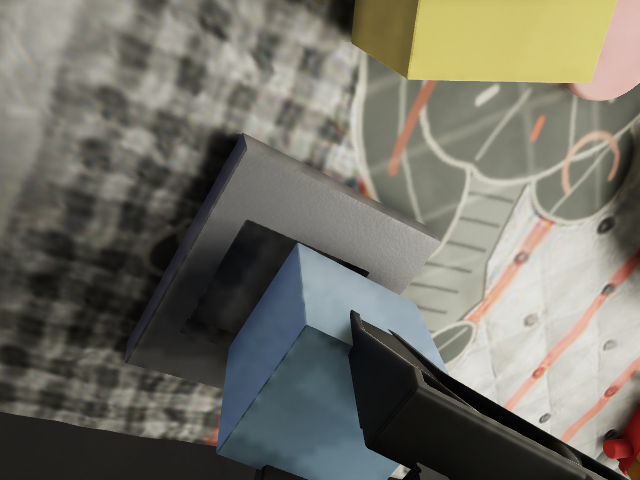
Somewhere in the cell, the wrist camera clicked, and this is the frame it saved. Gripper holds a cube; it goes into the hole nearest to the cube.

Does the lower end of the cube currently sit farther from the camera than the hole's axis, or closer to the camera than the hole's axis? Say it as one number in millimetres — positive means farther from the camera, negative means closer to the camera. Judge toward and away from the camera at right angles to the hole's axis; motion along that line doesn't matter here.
+14.5
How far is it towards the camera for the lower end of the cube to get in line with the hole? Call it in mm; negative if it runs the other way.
+14.5
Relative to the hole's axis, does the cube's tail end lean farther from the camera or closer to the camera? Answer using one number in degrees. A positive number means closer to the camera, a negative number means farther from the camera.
+7
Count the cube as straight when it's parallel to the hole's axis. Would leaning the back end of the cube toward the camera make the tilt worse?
Yes
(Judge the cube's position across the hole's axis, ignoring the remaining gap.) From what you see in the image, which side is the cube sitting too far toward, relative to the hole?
The right
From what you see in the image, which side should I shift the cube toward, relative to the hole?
The left
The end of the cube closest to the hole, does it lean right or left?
It leans right.
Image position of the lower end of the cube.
[322, 325]
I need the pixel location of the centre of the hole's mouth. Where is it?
[276, 301]
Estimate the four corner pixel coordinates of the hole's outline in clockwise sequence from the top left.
[246, 218], [370, 272], [300, 369], [179, 332]
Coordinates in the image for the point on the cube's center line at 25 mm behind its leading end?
[327, 361]
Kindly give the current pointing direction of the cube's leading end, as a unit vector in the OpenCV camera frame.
[-0.08, -0.42, 0.91]
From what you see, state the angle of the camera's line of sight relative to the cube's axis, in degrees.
34
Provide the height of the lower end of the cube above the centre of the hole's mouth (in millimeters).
7.5
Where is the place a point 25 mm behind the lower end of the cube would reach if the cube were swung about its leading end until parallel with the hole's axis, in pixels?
[336, 365]
